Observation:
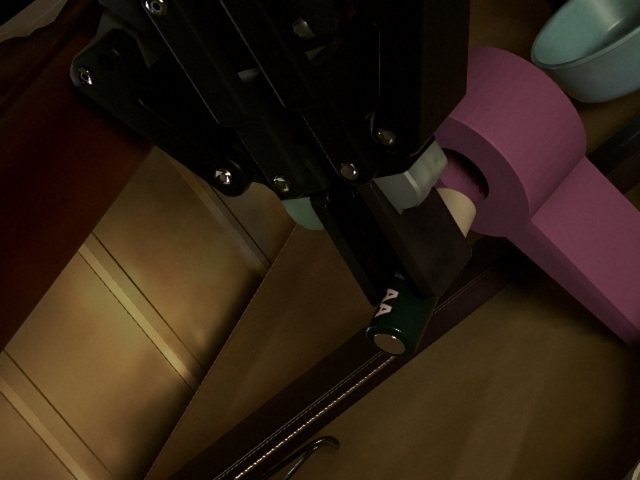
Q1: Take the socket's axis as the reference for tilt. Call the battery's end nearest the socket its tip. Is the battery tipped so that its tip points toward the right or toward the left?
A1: Its tip points toward the left.

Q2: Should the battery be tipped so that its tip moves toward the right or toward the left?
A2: Its tip should move toward the right.

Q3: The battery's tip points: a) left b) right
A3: a

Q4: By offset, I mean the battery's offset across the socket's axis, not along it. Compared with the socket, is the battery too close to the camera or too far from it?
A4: Too close

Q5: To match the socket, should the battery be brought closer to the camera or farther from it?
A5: Farther

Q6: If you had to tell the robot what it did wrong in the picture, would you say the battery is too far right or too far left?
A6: I'd say it's too far right.

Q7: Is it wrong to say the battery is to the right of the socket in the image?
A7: No

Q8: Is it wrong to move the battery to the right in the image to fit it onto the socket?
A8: Yes
